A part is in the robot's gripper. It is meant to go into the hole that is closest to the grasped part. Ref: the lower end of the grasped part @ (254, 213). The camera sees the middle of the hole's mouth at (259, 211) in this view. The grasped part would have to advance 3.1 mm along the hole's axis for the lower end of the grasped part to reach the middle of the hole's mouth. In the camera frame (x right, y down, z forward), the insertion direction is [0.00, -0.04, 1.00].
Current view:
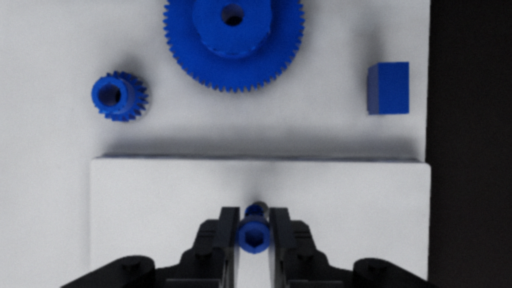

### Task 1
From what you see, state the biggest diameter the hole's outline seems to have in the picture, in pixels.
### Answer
20 px
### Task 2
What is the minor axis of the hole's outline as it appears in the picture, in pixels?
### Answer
20 px
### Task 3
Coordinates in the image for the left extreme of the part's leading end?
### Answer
(244, 213)
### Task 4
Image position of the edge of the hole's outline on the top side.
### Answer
(259, 201)
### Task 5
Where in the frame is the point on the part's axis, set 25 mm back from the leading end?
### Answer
(254, 234)
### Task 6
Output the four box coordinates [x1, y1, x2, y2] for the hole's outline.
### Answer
[249, 201, 269, 221]
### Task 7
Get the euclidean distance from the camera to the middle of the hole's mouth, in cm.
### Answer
18.6 cm
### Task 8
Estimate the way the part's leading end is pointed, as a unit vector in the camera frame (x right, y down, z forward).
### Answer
[-0.01, -0.16, 0.99]
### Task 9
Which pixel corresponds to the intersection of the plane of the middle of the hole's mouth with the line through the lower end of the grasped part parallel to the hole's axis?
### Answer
(254, 211)
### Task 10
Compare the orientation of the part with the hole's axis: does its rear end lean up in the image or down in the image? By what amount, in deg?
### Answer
Down, 7 deg
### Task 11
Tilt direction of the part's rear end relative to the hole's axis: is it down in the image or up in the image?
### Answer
Down
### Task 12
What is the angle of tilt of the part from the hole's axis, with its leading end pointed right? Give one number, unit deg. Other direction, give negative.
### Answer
-1
